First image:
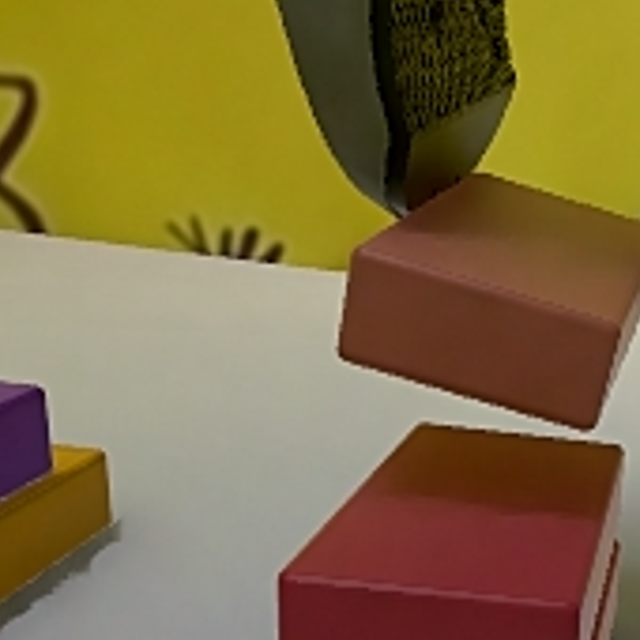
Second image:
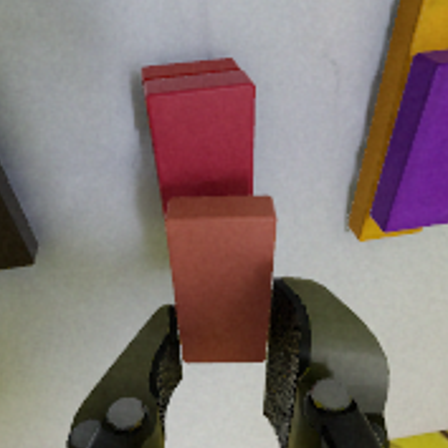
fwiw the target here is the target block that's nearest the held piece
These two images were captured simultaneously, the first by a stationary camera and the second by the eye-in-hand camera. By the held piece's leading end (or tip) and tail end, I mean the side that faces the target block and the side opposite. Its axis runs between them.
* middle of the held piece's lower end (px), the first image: (515, 331)
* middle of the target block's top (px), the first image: (482, 495)
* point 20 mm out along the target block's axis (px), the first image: (490, 322)
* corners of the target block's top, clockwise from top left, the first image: (414, 418), (627, 442), (583, 608), (267, 574)
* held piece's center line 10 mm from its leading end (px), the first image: (531, 256)
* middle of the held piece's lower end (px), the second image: (222, 276)
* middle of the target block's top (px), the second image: (208, 189)
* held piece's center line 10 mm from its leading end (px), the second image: (222, 297)
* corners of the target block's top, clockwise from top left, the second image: (143, 94), (257, 81), (253, 255), (172, 267)
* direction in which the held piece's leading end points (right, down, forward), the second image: [0.01, -0.64, 0.77]
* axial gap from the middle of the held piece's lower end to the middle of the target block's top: 0.0147 m
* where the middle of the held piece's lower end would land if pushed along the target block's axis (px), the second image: (214, 248)
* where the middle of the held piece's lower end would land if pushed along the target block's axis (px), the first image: (509, 440)
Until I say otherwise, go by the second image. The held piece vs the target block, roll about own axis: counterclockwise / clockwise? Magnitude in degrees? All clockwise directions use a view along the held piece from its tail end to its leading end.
clockwise, 1°
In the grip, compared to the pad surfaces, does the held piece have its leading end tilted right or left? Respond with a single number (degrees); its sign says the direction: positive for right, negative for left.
0
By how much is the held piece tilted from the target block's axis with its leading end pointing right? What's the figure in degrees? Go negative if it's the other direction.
9
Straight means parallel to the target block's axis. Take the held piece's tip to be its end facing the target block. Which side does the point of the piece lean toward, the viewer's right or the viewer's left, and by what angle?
The viewer's right, 9°
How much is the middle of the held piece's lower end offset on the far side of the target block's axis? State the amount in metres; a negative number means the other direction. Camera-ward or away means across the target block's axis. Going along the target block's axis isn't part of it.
0.0240
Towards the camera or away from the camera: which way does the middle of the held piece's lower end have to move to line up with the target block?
towards
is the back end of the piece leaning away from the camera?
no
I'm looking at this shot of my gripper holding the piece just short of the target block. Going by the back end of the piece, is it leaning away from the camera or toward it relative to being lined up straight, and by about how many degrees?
Toward the camera, 6°
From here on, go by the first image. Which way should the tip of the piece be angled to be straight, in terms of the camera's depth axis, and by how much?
Toward the camera, 6°
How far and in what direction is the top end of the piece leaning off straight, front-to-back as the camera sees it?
6° toward the camera
